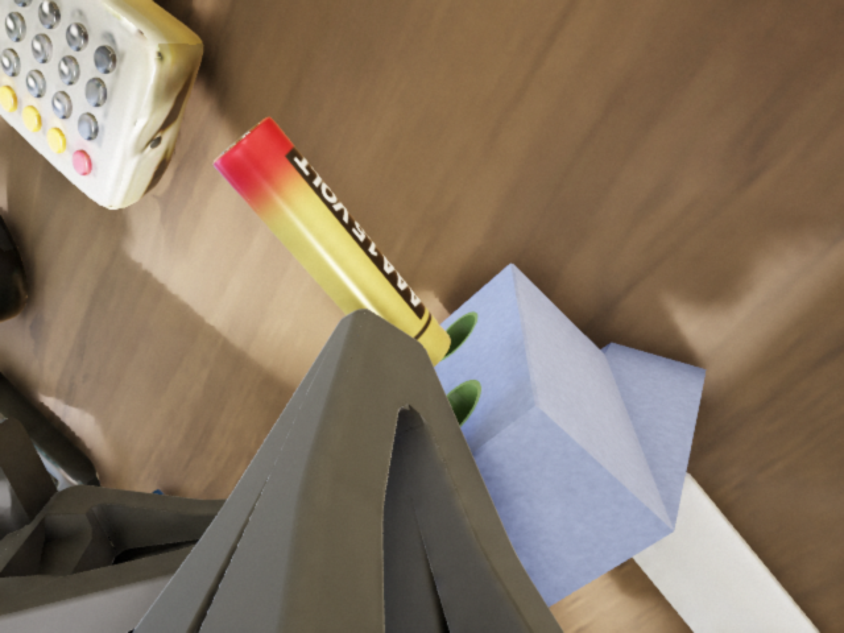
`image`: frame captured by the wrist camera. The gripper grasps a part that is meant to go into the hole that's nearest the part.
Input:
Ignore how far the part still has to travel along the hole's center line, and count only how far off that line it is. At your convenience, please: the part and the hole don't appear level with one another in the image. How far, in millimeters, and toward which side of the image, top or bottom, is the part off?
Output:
Toward the top, 3.7 mm
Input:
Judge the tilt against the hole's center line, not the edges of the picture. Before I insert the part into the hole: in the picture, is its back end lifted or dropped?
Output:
Lifted
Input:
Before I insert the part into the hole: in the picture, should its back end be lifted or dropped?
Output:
Dropped
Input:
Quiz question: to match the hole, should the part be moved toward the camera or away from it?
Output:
Toward it
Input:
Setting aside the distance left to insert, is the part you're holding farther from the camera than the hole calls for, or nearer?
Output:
Farther
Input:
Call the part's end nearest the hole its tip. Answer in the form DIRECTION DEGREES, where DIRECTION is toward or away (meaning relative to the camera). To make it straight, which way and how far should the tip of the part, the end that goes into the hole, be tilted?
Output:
toward 8
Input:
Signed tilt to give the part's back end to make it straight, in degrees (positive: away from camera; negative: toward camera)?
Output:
+8°
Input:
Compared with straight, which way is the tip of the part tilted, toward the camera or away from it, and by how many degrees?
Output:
Away from the camera, 8°
